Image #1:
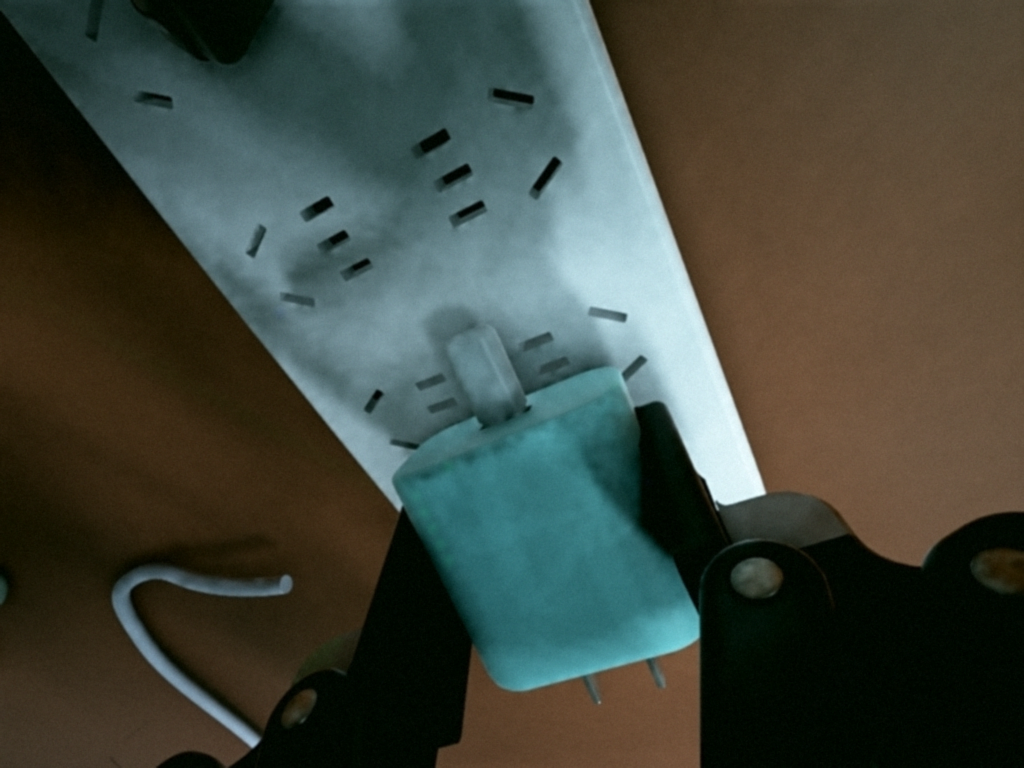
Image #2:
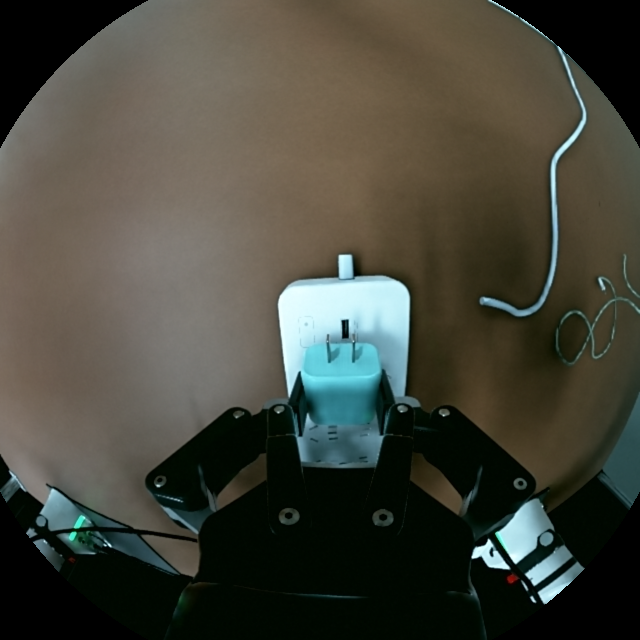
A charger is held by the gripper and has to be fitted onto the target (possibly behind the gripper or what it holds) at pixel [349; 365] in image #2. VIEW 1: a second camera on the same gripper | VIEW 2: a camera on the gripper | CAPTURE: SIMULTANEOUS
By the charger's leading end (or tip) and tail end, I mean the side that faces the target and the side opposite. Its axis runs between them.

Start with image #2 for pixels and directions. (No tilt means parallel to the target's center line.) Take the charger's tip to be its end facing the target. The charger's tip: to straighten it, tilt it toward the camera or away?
Away, by 17°.
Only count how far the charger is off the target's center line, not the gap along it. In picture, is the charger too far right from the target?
No
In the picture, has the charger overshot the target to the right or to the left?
It has overshot to the left.
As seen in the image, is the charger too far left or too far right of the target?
Too far left
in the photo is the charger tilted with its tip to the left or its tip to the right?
right
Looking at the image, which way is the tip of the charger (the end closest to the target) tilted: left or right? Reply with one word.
right
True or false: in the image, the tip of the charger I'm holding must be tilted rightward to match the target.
False
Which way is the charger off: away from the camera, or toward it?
toward
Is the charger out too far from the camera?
No
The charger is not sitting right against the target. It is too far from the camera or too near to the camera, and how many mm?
Too near to the camera, by 5 mm.
